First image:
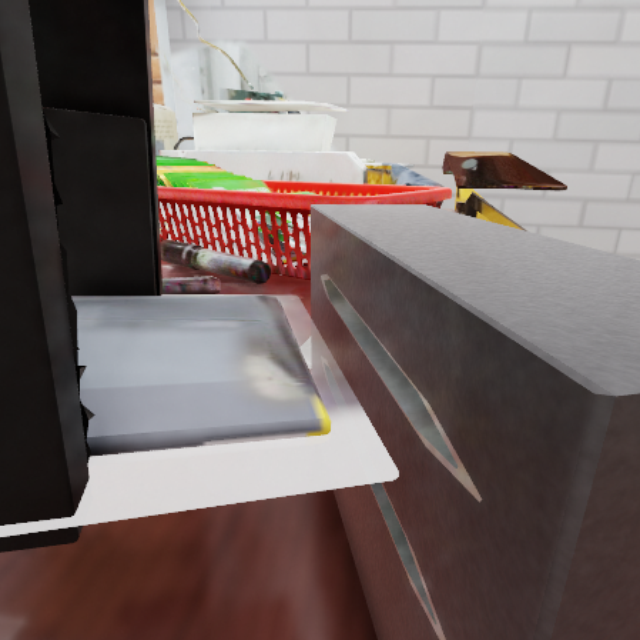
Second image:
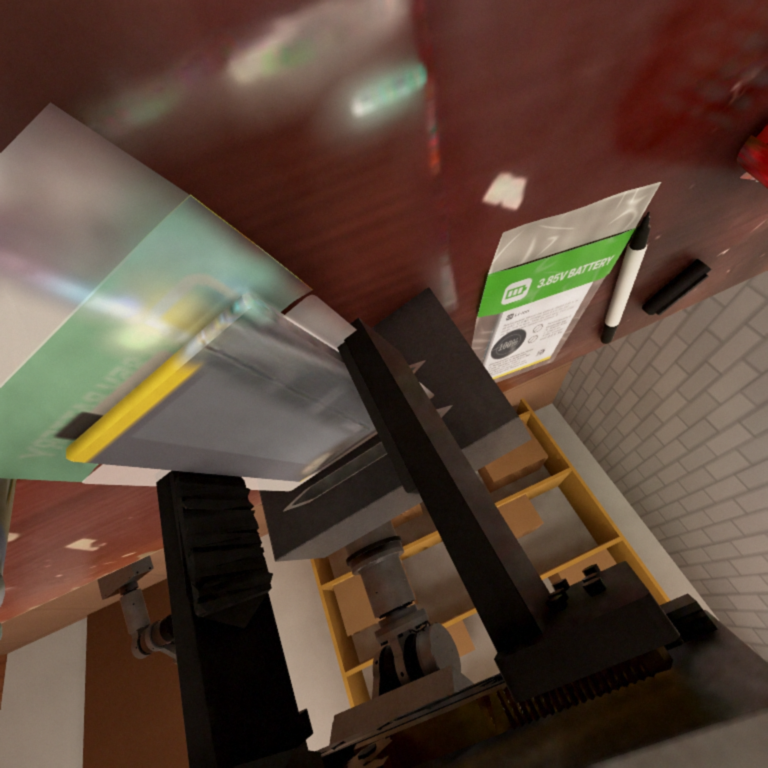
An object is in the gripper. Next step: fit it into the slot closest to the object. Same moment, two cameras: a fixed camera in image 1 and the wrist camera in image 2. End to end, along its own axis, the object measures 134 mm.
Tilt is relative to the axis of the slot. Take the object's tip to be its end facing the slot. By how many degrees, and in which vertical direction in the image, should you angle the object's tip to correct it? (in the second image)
3° down

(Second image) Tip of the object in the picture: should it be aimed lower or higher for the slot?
lower

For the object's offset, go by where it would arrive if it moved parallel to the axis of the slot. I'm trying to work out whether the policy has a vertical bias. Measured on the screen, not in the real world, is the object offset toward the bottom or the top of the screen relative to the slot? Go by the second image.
Top
